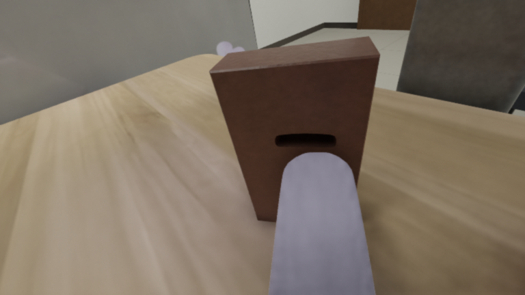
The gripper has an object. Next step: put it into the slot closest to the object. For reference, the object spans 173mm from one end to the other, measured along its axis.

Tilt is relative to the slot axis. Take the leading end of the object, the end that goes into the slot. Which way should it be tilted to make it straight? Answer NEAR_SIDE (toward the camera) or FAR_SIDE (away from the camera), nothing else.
NEAR_SIDE
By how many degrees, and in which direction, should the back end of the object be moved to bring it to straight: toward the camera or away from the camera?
4°, away from the camera
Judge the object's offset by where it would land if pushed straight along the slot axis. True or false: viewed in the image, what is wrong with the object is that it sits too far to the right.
True
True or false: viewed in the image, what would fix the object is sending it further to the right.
False
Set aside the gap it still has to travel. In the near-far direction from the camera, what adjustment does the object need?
Move it farther from the camera.
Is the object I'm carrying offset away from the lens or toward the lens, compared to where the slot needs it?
It's offset toward the lens.
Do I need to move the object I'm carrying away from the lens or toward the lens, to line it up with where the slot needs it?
I need to move it away from the lens.
